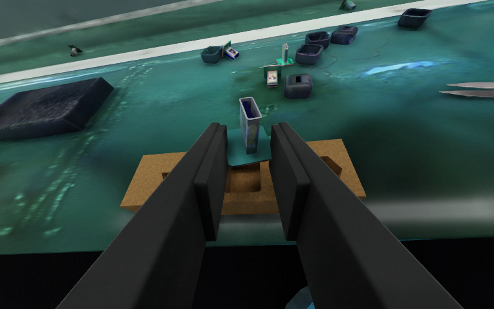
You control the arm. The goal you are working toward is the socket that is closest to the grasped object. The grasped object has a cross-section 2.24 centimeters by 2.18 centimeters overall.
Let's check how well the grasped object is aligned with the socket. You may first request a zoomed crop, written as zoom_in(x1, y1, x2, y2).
zoom_in(190, 70, 330, 210)
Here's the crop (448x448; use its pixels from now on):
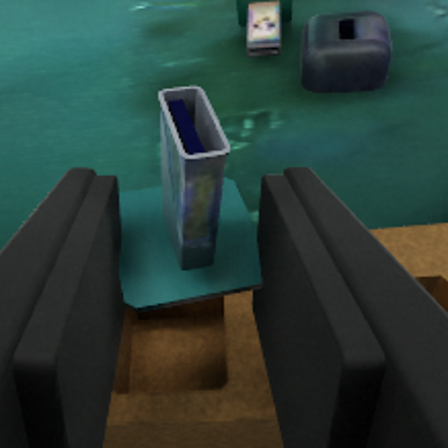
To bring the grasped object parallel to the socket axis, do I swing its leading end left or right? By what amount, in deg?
10.2° right
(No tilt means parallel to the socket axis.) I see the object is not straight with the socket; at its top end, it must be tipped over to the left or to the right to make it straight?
It must be tipped to the left.
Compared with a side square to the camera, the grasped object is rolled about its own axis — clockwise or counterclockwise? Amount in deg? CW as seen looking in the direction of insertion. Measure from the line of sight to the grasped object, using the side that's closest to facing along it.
16.0° counterclockwise
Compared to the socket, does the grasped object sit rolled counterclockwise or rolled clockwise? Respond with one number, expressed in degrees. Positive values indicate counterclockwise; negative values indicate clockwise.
+14.6
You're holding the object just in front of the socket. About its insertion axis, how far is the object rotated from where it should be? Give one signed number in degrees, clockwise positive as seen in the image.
-14.6°
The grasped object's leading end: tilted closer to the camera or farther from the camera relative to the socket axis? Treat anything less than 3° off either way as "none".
none
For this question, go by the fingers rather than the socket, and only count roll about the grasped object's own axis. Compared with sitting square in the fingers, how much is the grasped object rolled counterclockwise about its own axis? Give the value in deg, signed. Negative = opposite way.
+13.8
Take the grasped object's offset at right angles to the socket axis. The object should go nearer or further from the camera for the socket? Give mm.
Further, 2 mm.
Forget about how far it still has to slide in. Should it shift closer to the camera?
No
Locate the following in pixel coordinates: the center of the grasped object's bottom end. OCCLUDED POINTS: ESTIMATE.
[184, 245]
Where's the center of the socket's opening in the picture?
[169, 336]
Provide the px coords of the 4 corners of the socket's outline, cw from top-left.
[119, 291], [223, 283], [228, 388], [110, 394]
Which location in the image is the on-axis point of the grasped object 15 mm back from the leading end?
[187, 171]
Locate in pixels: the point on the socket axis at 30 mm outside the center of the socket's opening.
[137, 250]
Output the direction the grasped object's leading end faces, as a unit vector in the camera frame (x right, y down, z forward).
[-0.02, 0.61, 0.79]
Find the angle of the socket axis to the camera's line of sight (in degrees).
28.4
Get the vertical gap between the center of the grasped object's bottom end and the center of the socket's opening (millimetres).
30
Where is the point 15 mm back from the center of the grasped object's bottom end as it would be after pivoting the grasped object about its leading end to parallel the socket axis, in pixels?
[168, 176]
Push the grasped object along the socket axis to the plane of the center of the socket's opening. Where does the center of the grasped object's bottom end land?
[205, 334]
